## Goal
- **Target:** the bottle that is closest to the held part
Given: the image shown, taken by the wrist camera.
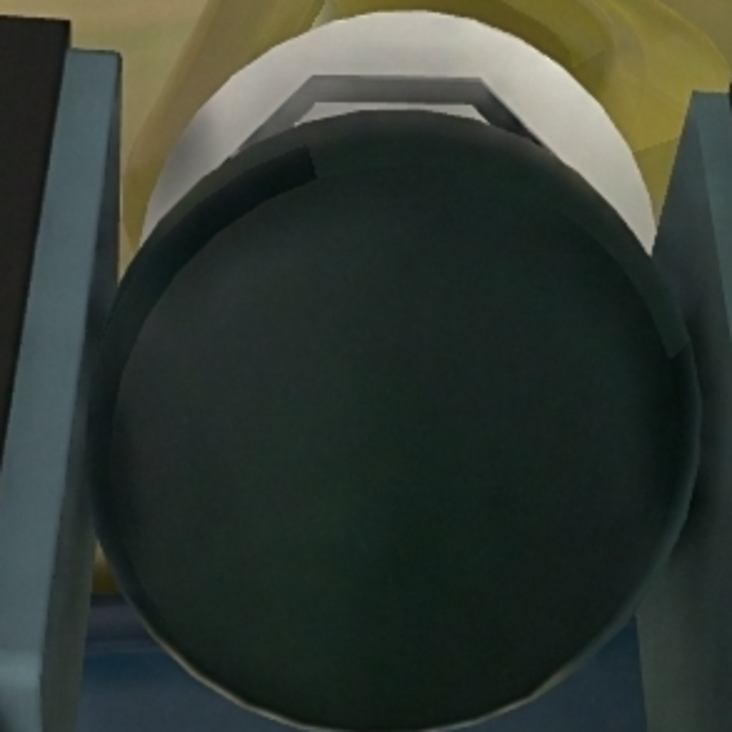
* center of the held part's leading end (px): (384, 398)
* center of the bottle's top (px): (393, 289)
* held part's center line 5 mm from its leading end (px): (389, 424)
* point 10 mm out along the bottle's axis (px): (387, 316)
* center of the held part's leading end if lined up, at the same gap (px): (386, 320)
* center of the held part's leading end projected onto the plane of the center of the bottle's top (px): (391, 360)
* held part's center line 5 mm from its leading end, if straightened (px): (381, 417)
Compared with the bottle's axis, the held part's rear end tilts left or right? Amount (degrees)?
5 degrees right
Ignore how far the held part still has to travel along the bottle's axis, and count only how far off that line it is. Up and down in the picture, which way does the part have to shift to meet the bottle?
Up
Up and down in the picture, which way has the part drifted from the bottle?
Down
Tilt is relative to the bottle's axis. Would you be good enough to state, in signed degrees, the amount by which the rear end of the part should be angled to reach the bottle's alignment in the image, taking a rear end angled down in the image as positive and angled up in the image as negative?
-4°
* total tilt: 7 degrees
